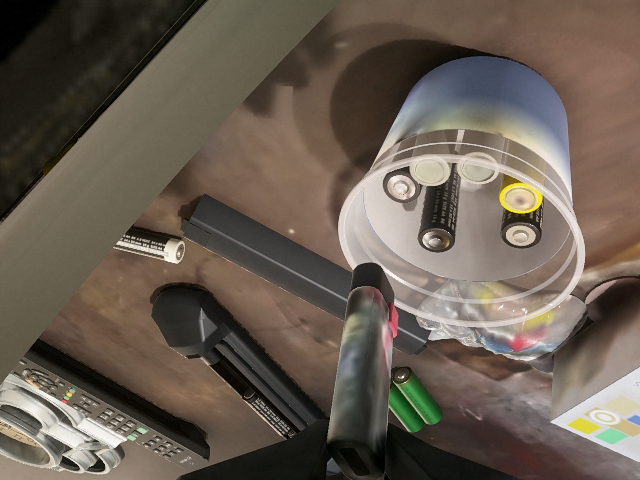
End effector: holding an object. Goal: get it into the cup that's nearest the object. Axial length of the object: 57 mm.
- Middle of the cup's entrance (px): (453, 252)
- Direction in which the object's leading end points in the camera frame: [0.14, -0.63, 0.76]
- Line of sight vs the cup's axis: 47°
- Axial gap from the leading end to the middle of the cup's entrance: 35.2 mm
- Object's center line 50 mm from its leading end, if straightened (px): (323, 442)
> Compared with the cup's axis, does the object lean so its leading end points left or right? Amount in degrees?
Left, 9°
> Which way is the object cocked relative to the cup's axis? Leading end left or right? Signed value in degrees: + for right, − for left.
-9
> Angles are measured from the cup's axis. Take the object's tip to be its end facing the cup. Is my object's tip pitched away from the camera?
Yes.
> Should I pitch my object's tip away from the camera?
No.
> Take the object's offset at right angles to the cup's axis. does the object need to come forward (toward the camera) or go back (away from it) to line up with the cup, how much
back, 17.5 mm
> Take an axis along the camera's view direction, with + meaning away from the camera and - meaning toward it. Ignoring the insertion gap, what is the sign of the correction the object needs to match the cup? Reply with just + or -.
+
